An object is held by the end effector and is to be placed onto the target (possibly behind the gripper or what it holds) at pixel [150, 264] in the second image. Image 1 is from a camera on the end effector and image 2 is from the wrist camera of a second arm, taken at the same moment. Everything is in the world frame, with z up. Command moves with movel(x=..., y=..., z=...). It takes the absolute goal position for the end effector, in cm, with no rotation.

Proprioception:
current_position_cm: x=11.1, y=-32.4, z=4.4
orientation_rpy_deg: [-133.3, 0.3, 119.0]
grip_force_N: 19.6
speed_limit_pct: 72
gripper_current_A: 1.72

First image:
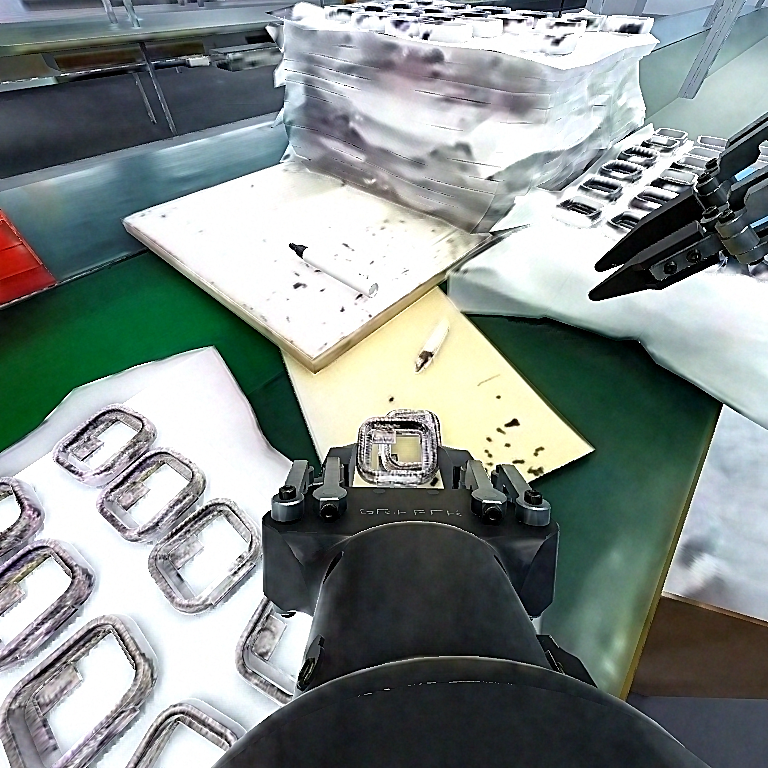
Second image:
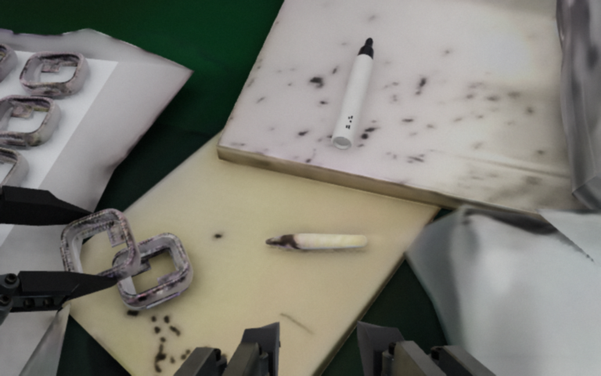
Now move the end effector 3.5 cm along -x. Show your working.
Now at x=11.1, y=-32.4, z=4.4
Move by x=-3.5, y=0.0, z=0.0
x: 11.1 - 3.5 = 7.6
y: -32.4 + 0.0 = -32.4
z: 4.4 + 0.0 = 4.4
Final answer: movel(x=7.6, y=-32.4, z=4.4)

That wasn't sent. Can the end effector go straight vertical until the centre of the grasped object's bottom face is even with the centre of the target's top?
movel(x=11.1, y=-32.4, z=2.7)
